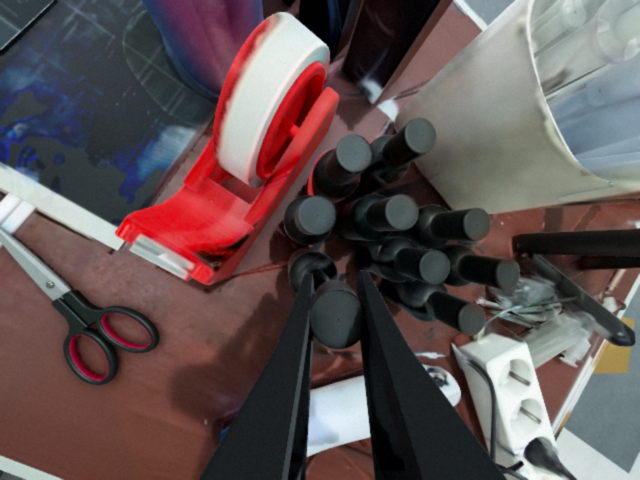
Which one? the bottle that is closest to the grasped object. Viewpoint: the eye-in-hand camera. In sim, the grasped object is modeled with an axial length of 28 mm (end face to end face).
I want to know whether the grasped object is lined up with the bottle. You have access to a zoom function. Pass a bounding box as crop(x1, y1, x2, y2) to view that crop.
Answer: crop(300, 250, 400, 350)
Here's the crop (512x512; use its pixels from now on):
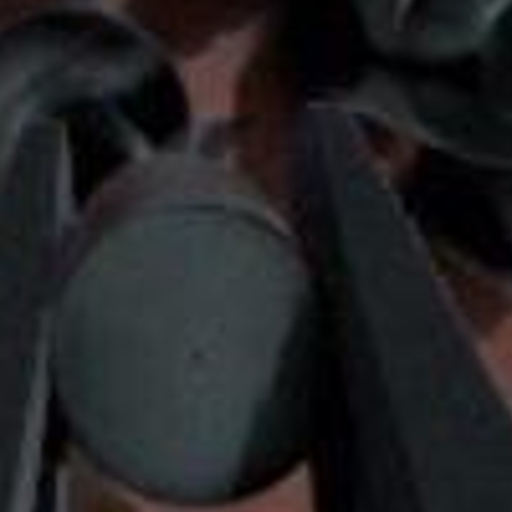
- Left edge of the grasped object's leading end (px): (70, 259)
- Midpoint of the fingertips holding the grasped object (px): (179, 142)
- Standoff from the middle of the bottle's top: 11.3 mm
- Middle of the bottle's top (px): (115, 197)

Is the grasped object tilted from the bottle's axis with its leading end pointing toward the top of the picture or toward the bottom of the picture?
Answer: Down
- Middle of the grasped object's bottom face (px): (177, 258)

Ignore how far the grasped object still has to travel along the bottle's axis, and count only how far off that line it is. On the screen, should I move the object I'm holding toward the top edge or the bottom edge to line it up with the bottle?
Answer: top

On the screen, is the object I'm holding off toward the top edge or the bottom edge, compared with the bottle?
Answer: bottom
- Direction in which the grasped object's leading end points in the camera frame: [0.03, 0.06, 1.00]
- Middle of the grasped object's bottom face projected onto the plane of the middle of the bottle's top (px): (151, 224)
